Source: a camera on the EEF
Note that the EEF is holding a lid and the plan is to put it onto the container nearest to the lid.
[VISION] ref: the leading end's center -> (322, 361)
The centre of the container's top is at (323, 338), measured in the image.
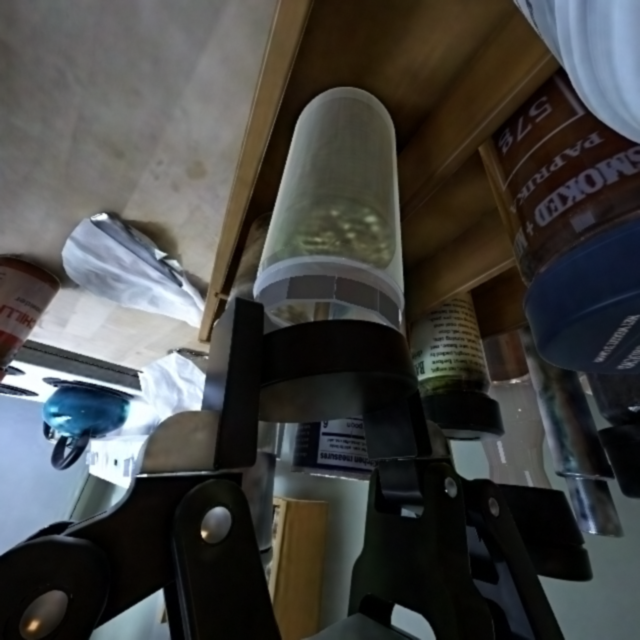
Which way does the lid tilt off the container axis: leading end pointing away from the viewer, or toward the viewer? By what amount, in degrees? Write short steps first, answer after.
Leading end at (322, 361)
10 mm back along its center line: (326, 394)
If it were straight, that would be at (318, 395)
The difference has a component of 0.4 px toward the viewer
At about 0.88 px/mm, that's 0.4 / 0.88 = 0.5 mm
Its tail end leans asin(0.5 / 10) = 3° that way, so its leading end points away from the viewer
Final answer: 3° away
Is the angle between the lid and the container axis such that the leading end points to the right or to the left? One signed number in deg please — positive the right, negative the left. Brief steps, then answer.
Leading end at (322, 361)
10 mm back along its center line: (326, 394)
If it were straight, that would be at (318, 395)
The difference has a component of 7.4 px to the right
At about 3.52 px/mm, that's 7.4 / 3.52 = 2.1 mm
Its tail end leans asin(2.1 / 10) = 12° that way, so its leading end points to the left
Final answer: -12
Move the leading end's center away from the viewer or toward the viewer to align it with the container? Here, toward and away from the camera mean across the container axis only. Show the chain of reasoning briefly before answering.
Leading end at (322, 361), container at (323, 338)
Gap along the axis ≈ 6.0 mm
Pushed straight on, it lands at (324, 343)
Its miss has a component of 4.9 px away from the viewer
Scale that way ≈ 1.36 px/mm
Offset = 4.9 / 1.36 = 3.6 mm
Final answer: toward
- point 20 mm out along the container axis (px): (316, 406)
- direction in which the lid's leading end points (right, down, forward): [-0.11, -0.85, 0.51]
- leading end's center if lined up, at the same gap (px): (321, 357)
